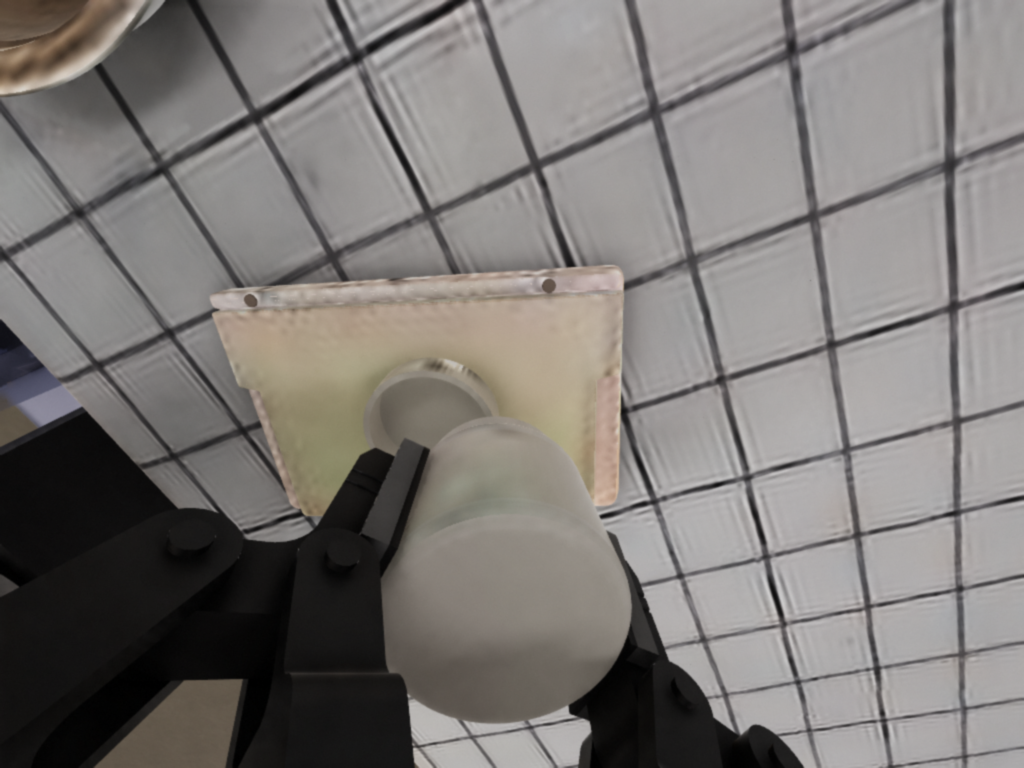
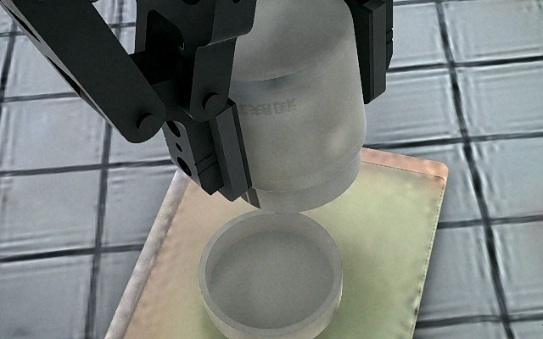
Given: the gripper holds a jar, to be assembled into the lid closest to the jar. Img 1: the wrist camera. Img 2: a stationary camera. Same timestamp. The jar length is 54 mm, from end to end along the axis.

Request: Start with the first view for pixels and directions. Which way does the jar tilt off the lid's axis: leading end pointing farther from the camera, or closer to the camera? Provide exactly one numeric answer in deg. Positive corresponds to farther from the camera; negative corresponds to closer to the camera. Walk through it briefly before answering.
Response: Leading end at (495, 483)
50 mm back along its center line: (503, 613)
If it were straight, that would be at (471, 645)
The difference has a component of 33.9 px closer to the camera
At about 3.62 px/mm, that's 33.9 / 3.62 = 9.4 mm
Its rear end leans asin(9.4 / 50) = 11° that way, so its leading end points farther from the camera
So: 11
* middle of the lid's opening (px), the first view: (429, 432)
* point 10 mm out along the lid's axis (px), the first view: (422, 448)
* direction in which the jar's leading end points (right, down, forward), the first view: [-0.07, -0.27, 0.96]
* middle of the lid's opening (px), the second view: (269, 268)
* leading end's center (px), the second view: (295, 163)
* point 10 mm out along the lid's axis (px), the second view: (267, 253)
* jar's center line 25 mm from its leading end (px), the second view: (282, 104)
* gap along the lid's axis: 25.5 mm
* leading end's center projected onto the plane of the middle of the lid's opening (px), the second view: (298, 206)
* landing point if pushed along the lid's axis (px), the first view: (502, 437)
